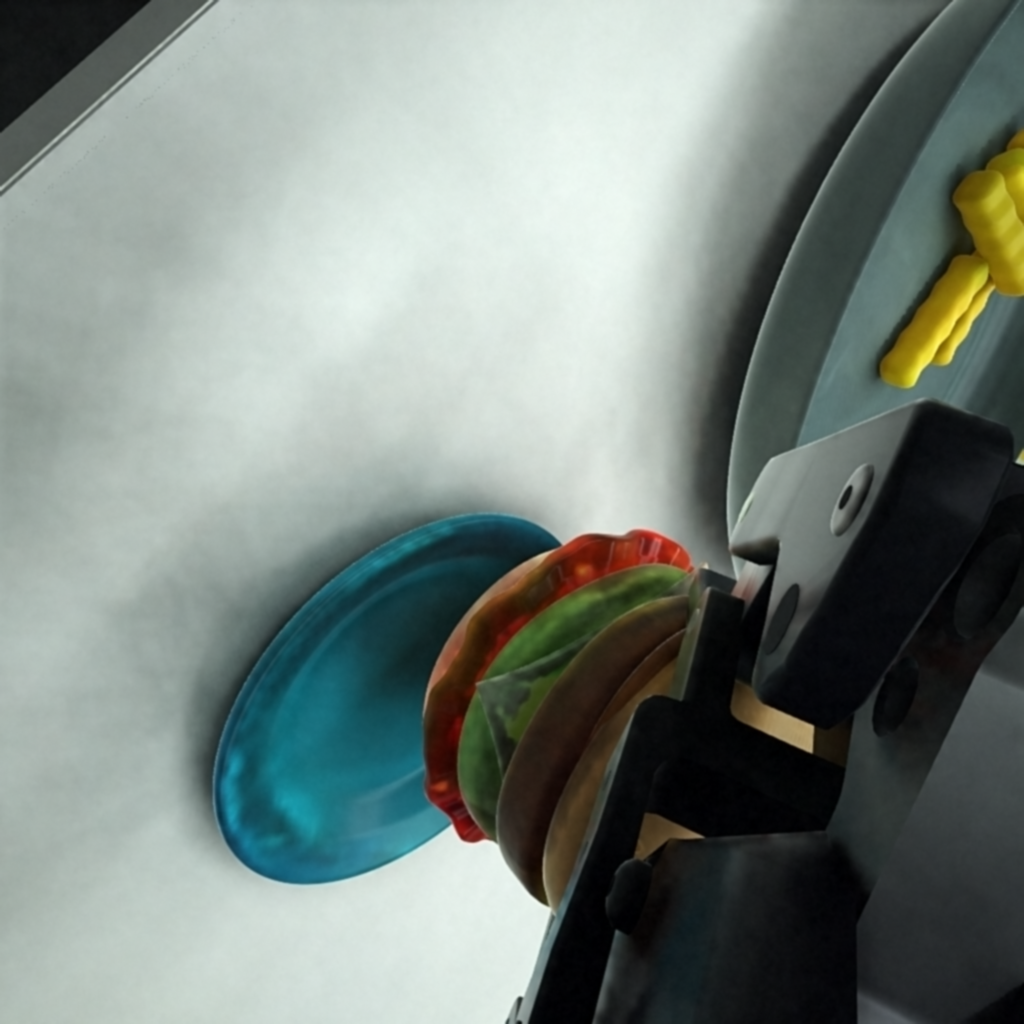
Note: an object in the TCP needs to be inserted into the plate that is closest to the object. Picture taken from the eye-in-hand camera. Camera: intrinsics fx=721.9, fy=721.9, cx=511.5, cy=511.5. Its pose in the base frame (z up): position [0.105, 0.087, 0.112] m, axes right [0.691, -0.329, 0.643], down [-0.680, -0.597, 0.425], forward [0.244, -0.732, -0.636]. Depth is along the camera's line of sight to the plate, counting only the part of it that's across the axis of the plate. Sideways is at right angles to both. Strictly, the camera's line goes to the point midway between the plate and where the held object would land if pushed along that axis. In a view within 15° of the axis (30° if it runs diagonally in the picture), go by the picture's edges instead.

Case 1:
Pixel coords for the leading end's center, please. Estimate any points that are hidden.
(537, 664)
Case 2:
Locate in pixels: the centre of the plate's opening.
(431, 708)
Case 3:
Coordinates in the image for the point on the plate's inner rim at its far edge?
(505, 766)
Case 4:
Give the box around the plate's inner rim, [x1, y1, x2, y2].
[237, 532, 572, 872]
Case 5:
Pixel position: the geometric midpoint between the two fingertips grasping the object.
(673, 738)
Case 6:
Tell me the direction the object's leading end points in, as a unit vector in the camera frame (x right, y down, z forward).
[-0.58, -0.38, 0.72]
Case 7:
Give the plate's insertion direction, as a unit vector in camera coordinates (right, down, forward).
[-0.64, -0.43, 0.64]
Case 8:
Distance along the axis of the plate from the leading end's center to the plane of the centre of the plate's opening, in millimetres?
10.1 mm
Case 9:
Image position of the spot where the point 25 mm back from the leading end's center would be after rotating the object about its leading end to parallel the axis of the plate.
(614, 728)
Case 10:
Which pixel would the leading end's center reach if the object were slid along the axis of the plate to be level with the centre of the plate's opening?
(509, 641)
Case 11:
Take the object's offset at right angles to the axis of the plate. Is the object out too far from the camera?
Yes
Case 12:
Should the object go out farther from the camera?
No
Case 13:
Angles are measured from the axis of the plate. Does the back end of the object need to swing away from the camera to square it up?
Yes
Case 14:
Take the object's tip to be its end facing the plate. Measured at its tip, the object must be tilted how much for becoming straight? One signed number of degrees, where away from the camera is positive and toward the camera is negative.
-7°
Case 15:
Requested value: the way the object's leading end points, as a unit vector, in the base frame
[0.04, -0.11, -0.99]
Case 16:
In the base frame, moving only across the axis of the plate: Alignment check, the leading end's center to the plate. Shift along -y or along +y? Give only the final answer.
+y
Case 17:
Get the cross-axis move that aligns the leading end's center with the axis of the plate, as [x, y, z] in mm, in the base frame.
[-24.6, 4.1, 0.0]
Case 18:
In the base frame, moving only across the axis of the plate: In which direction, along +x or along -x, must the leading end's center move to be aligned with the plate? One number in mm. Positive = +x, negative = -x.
-24.6
